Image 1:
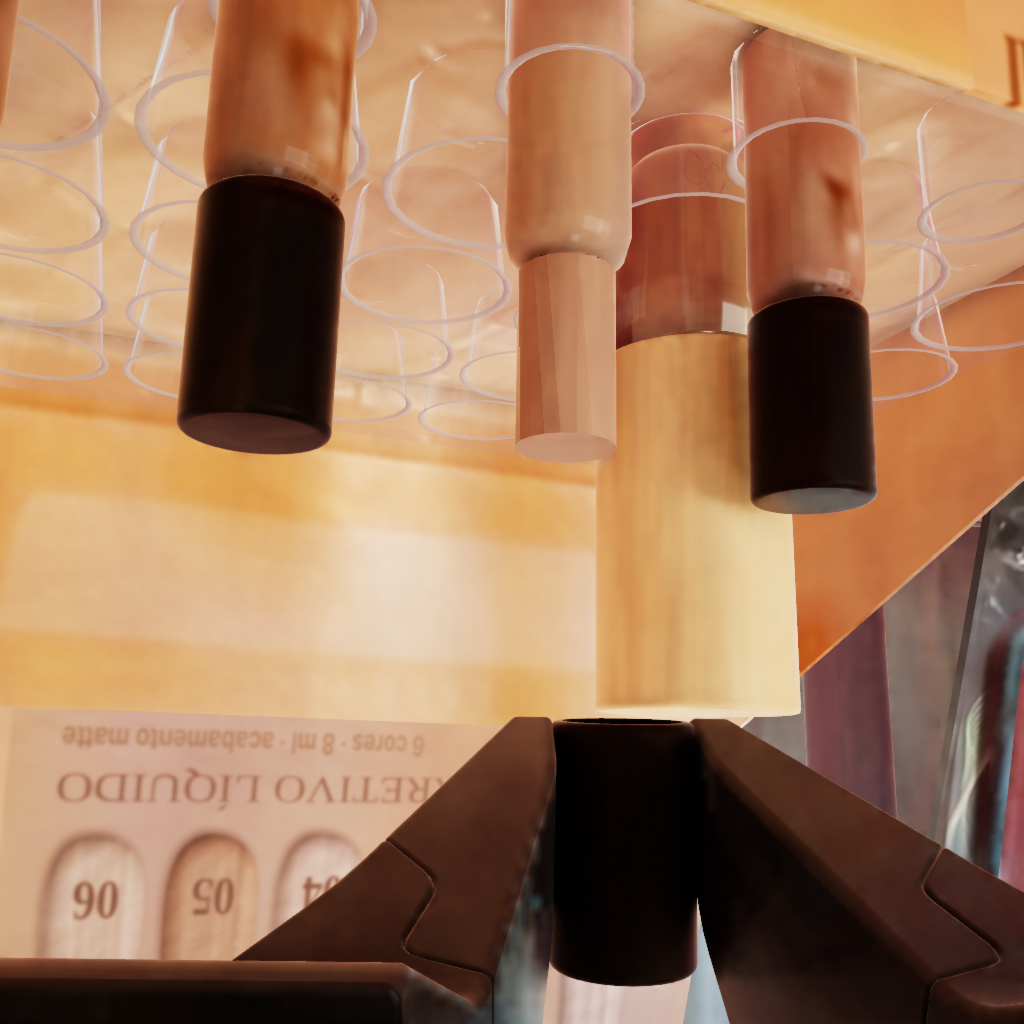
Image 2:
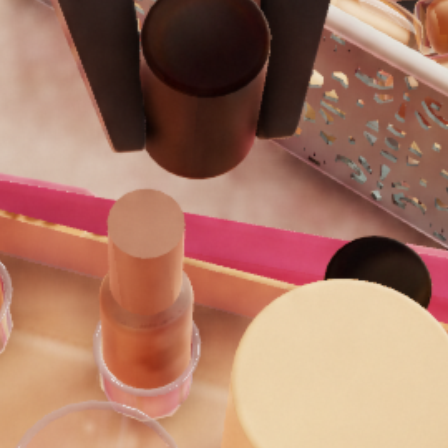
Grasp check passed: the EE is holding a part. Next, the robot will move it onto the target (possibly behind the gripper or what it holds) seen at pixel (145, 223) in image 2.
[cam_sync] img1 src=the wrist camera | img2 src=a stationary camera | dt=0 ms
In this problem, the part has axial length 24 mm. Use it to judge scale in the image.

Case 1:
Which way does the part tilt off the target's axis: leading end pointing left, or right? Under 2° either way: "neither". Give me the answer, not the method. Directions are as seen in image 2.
neither
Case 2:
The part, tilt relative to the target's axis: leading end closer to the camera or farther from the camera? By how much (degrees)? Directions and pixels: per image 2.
5° farther
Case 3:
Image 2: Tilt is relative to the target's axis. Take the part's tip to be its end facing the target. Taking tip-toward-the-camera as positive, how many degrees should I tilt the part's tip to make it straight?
5 degrees
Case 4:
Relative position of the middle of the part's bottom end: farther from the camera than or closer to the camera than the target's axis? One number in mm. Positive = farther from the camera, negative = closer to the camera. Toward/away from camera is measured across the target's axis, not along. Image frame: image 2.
-0.4
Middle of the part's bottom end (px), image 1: [622, 721]
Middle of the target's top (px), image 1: [565, 448]
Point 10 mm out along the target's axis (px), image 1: [564, 538]
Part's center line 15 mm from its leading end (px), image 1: [623, 873]
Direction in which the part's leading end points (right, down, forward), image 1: [0.01, -0.99, 0.16]
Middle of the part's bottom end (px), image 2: [197, 127]
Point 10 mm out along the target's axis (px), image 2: [146, 190]
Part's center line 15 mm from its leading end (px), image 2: [203, 73]
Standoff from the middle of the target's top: 28.8 mm
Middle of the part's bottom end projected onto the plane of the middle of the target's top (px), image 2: [190, 227]
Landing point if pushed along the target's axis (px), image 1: [620, 453]
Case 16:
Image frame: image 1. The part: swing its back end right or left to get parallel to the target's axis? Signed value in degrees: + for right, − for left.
0
